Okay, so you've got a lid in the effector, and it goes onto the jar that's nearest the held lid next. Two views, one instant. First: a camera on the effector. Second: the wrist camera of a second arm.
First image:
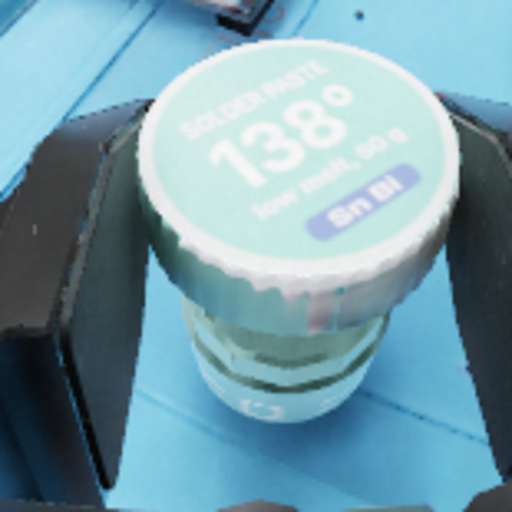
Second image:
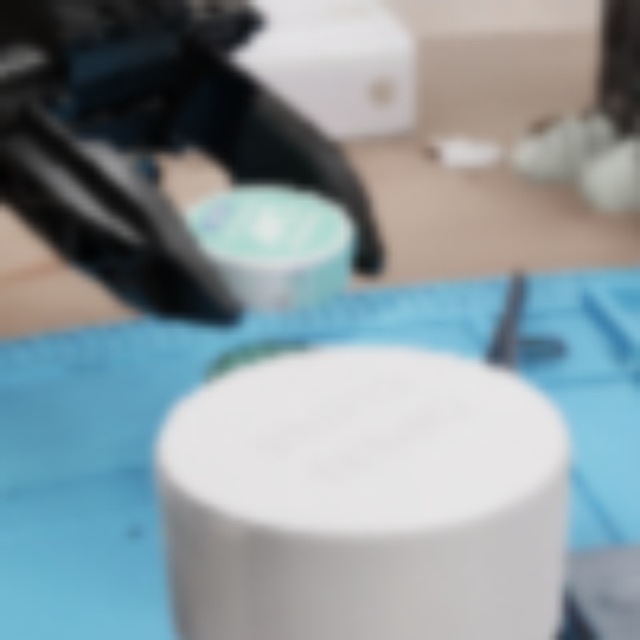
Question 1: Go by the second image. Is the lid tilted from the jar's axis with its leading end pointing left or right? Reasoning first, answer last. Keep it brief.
Leading end at (264, 271)
10 mm back along its center line: (266, 232)
If it were straight, that would be at (262, 230)
The difference has a component of 3.9 px right
At about 4.62 px/mm, that's 3.9 / 4.62 = 0.8 mm
Its back end leans asin(0.8 / 10) = 5° that way, so its leading end points left
Answer: Left
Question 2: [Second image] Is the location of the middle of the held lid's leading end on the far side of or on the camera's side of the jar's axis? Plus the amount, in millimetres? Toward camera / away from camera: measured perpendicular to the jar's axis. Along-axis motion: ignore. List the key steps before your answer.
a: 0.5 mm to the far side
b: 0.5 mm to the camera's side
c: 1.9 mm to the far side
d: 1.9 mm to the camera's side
The second image: leading end at (264, 271), jar at (276, 370)
The first image: leading end at (296, 205), jar at (289, 270)
Let g be the gap along the axis, d the offset away from the second image's camera, and s the offset to the right in the second image
s ≈ -1.5 mm
In the second image it looks 22.6 mm out along the axis: 0.9 g + 0.43 d = 22.6
In the first image it looks 8.2 mm out along the axis: 0.43 g - 0.76 d + 0.48 s = 8.2
Solving: g = 24.2 mm, d = 1.9 mm
Answer: c
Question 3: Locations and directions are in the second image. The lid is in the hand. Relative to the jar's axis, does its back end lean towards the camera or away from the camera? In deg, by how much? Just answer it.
7° towards
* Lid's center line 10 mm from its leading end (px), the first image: (299, 152)
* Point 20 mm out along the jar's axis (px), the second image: (272, 291)
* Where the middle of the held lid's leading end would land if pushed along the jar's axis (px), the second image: (269, 366)
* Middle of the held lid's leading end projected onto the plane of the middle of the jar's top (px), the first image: (289, 285)
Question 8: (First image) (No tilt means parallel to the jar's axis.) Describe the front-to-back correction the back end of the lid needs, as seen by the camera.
Leaning toward the camera
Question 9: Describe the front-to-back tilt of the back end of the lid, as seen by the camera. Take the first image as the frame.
Leaning away from the camera
